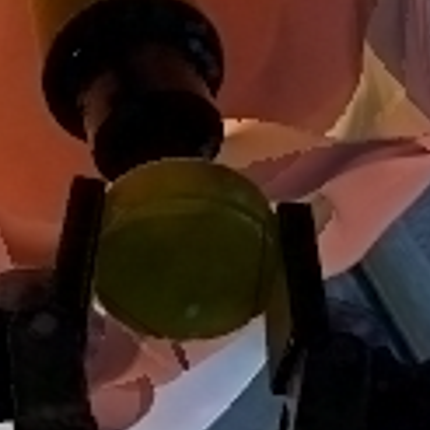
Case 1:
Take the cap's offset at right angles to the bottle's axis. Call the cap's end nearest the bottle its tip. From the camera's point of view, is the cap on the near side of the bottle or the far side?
The far side.

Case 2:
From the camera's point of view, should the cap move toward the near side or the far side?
Toward the near side.

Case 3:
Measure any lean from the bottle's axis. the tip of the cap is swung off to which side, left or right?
right

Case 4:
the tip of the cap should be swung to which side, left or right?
left

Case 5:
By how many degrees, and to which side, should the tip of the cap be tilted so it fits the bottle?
12.7° to the left

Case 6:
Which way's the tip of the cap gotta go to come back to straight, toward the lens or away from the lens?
Toward

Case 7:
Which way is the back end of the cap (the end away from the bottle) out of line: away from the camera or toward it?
Toward it

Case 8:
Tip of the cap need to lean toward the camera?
Yes

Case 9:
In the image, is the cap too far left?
Yes
